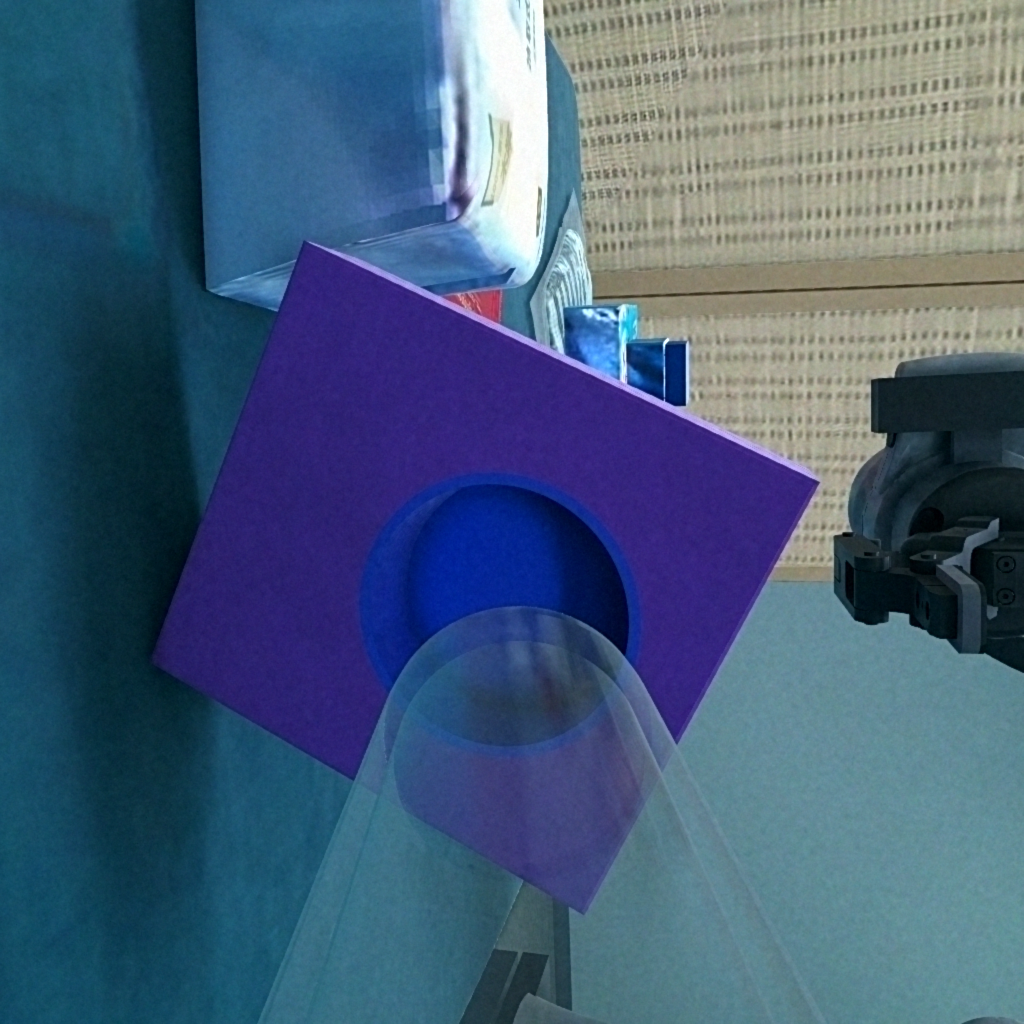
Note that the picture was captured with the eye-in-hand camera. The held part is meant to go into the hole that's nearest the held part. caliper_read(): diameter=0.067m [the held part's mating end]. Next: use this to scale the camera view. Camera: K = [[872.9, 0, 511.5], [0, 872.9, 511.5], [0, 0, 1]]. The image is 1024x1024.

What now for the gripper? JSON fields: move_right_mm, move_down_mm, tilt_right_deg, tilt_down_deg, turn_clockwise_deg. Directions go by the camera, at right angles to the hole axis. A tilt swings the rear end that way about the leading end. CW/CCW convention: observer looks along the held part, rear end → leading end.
{"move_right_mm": -8.3, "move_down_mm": -27.5, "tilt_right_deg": -15, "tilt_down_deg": 2, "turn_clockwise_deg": 0}
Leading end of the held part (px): (517, 736)
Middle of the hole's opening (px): (494, 617)
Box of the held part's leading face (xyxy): [384, 605, 651, 863]
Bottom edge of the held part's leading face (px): (517, 864)
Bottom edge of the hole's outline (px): (494, 745)
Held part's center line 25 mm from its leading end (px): (520, 778)
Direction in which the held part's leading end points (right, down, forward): [-0.01, -0.11, 0.99]
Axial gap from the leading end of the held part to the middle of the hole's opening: 9 mm
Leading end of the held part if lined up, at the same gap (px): (485, 626)
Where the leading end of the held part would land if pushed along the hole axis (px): (525, 724)
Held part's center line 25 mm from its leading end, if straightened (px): (490, 780)
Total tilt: 15°
